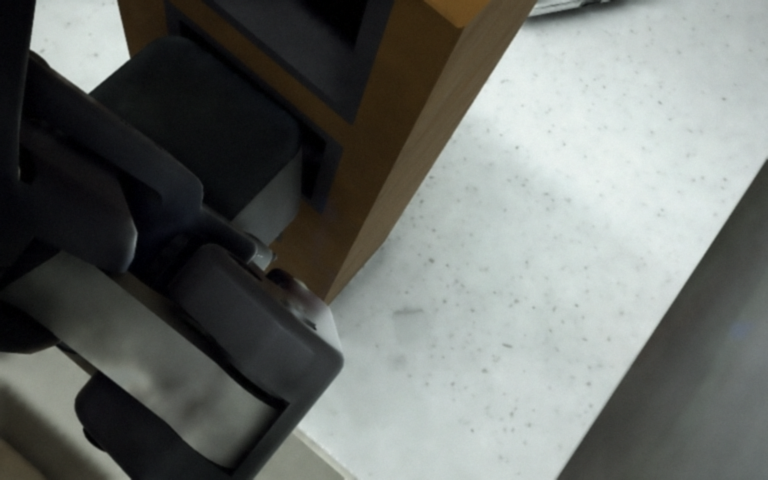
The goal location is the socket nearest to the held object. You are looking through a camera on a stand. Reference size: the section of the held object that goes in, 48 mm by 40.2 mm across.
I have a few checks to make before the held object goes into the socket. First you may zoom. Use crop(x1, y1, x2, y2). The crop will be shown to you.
crop(110, 0, 470, 360)
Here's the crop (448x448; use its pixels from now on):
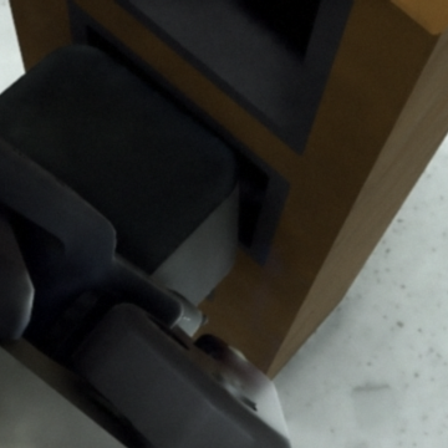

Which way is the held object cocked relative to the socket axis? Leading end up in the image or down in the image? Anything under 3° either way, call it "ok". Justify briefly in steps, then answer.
Leading end at [172, 146]
10 mm back along its center line: [140, 176]
If it were straight, that would be at [140, 176]
The difference has a component of 0.2 px up in the image
At about 4.77 px/mm, that's 0.2 / 4.77 = 0.0 mm
Its tail end leans asin(0.0 / 10) = 0° that way
So: ok

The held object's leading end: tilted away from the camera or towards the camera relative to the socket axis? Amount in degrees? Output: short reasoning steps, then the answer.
If it were straight, the held object would be seen about 70° from end-on
It's seen about 70° from end-on
Its tail end leans 70 - 70 = 0°
So: 0°

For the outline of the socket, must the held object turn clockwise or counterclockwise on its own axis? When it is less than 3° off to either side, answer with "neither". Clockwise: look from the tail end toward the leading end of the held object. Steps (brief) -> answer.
Across its leading end, its midline runs from [104, 93] to [241, 201]
Matched to the socket, that would run from [103, 89] to [241, 205]
So it's rolled about 5° counterclockwise
So: Clockwise

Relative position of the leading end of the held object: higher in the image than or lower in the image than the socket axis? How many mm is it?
Higher, 0.2 mm

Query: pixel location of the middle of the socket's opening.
[174, 145]

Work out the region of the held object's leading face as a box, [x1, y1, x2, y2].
[93, 38, 244, 240]

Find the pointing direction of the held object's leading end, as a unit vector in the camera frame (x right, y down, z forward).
[0.62, -0.70, 0.36]

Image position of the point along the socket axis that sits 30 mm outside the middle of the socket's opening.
[77, 238]

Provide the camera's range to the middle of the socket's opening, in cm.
21.4 cm

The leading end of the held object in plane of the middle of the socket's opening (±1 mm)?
Yes

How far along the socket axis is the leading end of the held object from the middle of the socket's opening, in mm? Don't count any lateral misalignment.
0.8 mm

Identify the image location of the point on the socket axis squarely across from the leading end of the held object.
[172, 148]

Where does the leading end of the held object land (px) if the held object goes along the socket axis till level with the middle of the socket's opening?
[174, 144]

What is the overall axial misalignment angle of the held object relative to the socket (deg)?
0°
